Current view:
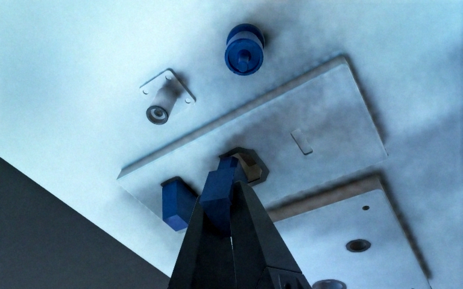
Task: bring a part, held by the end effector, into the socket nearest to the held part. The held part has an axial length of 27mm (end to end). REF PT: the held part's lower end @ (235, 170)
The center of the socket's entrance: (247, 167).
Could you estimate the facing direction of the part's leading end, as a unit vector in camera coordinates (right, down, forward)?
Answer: [0.16, -0.60, 0.79]
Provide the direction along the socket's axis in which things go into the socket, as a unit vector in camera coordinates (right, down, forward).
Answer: [0.08, -0.62, 0.78]
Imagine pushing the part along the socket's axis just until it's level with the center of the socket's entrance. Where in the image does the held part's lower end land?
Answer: (235, 165)
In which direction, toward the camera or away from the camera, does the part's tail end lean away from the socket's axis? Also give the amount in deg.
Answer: Toward, 1°
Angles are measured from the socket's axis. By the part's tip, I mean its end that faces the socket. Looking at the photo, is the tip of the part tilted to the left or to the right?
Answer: To the right.
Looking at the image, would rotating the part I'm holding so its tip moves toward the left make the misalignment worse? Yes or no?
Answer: No
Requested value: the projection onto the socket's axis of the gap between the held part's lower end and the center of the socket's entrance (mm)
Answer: 3.5 mm
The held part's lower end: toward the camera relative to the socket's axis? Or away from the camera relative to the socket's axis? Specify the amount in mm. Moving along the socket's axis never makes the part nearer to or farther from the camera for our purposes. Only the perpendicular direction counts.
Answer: Toward, 0.5 mm
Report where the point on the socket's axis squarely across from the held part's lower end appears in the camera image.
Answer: (246, 172)
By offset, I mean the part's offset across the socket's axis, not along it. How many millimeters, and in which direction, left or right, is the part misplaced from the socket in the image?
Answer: 5.0 mm, left
